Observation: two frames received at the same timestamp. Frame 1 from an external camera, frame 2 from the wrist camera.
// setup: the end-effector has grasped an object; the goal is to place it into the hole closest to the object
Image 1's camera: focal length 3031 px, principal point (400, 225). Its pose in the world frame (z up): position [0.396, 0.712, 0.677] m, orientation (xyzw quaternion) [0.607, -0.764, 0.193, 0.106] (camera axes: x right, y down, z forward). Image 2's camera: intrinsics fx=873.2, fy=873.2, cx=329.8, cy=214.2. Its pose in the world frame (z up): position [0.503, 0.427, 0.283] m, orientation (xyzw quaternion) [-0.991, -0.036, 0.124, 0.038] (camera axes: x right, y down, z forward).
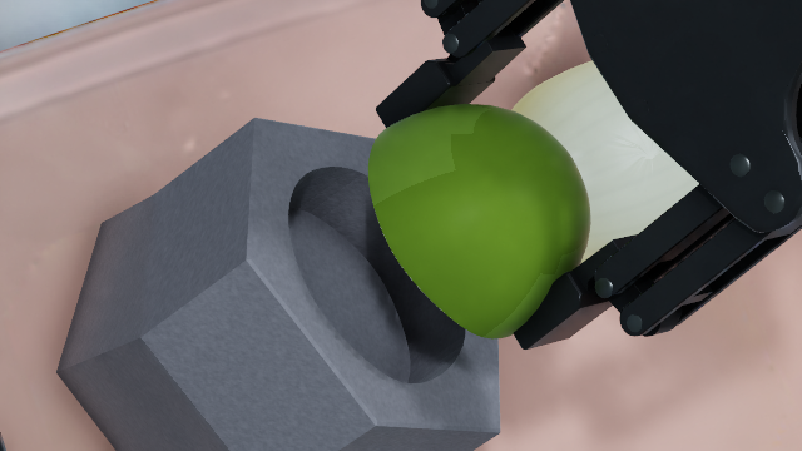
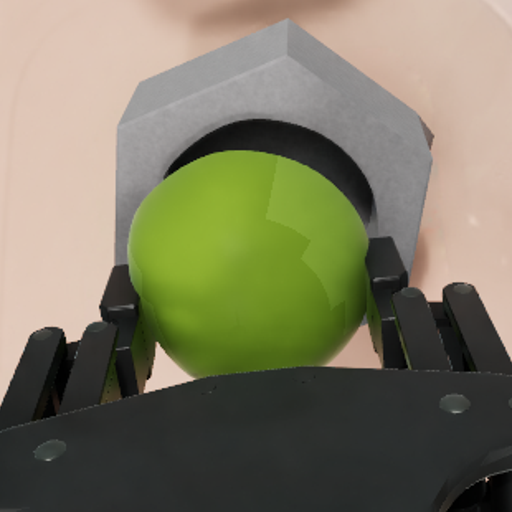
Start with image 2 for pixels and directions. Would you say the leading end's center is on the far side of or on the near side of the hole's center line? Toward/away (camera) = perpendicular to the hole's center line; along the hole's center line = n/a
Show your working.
Image 2: leading end at (251, 265), hole at (268, 225)
Image 1: leading end at (458, 230), hole at (380, 274)
Let g be the gap along the axis, d the offset away from image 2's camera, and s the offset to the right in image 2
s ≈ -3.2 mm
In image 2 it looks 9.2 mm out along the axis: 0.46 g + 0.89 d + 0.01 s = 9.2
In image 1 it looks 19.1 mm out along the axis: 0.86 g + 0.47 d + 0.21 s = 19.1
Solving: g = 24.1 mm, d = -2.1 mm
=> near side
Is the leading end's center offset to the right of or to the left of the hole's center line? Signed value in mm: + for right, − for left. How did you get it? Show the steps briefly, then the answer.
Leading end at (251, 265), hole at (268, 225)
Gap along the axis ≈ 24.3 mm
Pushed straight in, it lands at (256, 216)
Its miss has a component of 13.0 px left
Scale that way ≈ 4.02 px/mm
Offset = 13.0 / 4.02 = 3.2 mm
=> -3.2
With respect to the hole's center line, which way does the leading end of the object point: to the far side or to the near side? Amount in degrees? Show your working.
If it were straight, the object would be seen about 30° from end-on
It's seen about 29° from end-on
Its tail end leans 30 - 29 = 1° to the near side, so its leading end points to the far side
=> far side, 1 degree
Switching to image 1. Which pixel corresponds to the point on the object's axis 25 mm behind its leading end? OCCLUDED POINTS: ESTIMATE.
(542, 170)
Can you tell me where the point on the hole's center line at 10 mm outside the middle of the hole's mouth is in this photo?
(412, 251)
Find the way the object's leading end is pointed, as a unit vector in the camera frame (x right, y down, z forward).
[-0.69, 0.50, 0.52]
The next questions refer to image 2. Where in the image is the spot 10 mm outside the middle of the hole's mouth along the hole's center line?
(267, 244)
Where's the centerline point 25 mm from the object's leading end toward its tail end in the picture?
(245, 326)
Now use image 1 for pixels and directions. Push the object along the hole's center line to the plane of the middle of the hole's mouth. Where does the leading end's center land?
(379, 286)
